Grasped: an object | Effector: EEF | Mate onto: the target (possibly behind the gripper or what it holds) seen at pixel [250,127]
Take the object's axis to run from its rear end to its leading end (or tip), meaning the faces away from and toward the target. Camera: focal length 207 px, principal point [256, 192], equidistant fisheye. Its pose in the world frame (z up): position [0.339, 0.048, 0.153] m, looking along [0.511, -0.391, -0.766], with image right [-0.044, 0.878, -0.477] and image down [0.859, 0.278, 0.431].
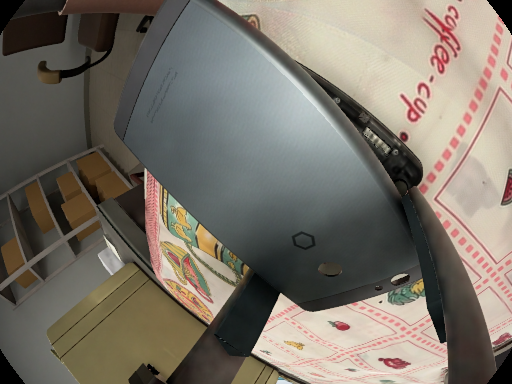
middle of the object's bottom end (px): [267, 189]
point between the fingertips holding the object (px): [330, 257]
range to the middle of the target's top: 9.8 cm
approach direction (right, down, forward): [0.48, -0.43, 0.77]
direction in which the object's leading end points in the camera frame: [0.34, -0.52, 0.78]
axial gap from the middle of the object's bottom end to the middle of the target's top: 23 mm
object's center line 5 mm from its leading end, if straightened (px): [261, 195]
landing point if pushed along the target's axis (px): [288, 168]
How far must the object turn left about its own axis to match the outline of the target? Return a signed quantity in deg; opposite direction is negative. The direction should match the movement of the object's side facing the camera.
14
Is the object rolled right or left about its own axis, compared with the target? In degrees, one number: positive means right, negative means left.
14
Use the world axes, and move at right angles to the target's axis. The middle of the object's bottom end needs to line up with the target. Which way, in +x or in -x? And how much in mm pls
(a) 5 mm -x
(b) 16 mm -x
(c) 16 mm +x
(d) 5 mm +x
b
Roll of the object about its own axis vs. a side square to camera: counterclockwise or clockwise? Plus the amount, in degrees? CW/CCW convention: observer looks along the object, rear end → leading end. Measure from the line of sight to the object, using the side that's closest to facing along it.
clockwise, 19°
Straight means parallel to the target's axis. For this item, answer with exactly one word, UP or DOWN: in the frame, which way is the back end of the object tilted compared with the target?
DOWN
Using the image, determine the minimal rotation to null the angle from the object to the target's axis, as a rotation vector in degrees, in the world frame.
[9, -3, 0]
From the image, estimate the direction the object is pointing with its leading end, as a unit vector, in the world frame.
[-0.06, -0.15, -0.99]
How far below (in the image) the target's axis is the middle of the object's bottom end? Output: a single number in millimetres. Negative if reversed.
17
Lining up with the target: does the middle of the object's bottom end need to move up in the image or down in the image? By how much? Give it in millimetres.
up, 17 mm
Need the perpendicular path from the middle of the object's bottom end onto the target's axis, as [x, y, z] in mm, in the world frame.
[-15.8, -20.8, 0.0]
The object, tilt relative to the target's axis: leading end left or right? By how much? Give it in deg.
left, 8°
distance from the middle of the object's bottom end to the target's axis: 26 mm
